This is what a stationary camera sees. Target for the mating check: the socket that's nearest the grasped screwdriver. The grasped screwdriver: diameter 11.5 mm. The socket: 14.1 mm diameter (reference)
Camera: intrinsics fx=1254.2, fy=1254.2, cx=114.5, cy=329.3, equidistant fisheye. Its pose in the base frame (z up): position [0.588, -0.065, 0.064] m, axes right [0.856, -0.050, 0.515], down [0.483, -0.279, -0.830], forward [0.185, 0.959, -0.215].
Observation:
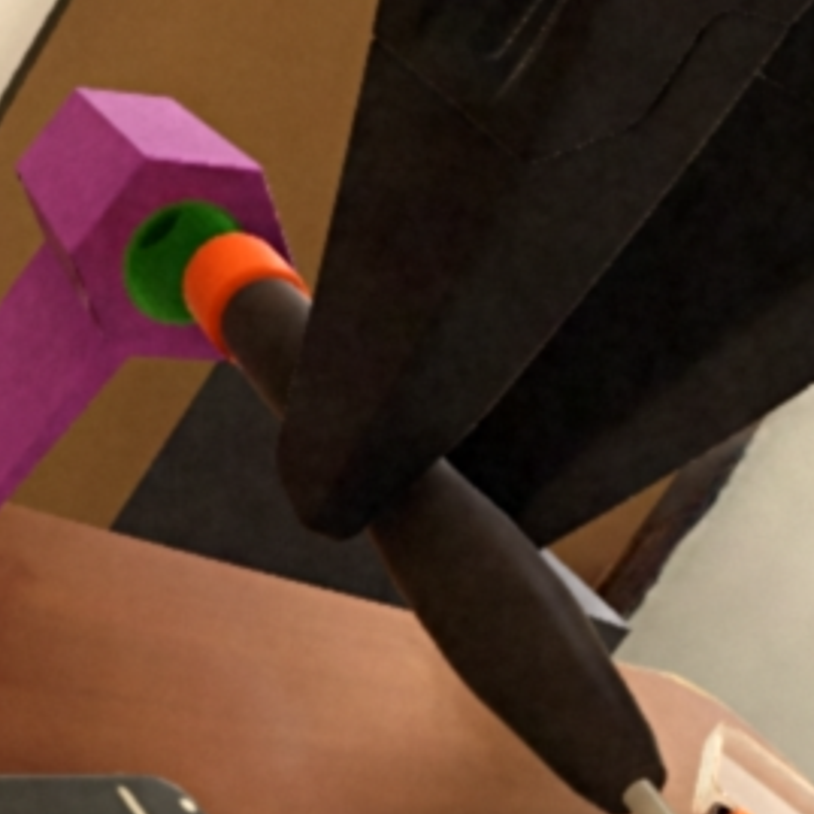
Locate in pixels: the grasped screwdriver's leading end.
(228, 277)
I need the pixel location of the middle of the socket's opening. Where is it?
(187, 263)
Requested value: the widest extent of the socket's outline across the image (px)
120 px
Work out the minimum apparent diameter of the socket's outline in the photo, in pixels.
107 px
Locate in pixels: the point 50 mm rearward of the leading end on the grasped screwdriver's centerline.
(412, 503)
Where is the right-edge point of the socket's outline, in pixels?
(243, 259)
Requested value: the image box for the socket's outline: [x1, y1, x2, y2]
[128, 206, 243, 319]
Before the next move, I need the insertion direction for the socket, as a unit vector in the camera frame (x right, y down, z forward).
[-0.24, -0.38, 0.90]
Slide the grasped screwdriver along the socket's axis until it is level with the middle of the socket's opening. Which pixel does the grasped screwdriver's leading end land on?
(210, 258)
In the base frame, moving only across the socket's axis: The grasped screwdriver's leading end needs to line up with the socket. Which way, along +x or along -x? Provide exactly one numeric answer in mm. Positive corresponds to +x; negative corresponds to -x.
-2.2
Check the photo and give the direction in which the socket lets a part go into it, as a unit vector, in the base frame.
[-0.22, 0.98, 0.00]
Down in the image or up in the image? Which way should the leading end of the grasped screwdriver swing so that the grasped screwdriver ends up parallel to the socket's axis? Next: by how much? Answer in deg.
down, 1°
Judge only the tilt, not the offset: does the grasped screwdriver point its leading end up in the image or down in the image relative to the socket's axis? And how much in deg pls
up, 1°
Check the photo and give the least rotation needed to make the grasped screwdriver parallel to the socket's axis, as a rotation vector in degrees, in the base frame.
[-1, 0, 0]
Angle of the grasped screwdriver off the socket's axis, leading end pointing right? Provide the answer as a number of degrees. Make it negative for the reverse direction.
1
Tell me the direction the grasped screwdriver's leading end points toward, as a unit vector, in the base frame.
[-0.21, 0.98, 0.03]
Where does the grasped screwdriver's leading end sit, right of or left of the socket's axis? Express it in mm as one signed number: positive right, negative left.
2.9
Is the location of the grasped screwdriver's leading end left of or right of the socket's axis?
right
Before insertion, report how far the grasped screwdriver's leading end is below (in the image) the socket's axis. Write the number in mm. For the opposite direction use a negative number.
-0.4
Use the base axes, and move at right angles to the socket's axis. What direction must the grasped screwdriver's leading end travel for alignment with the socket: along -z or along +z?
-z
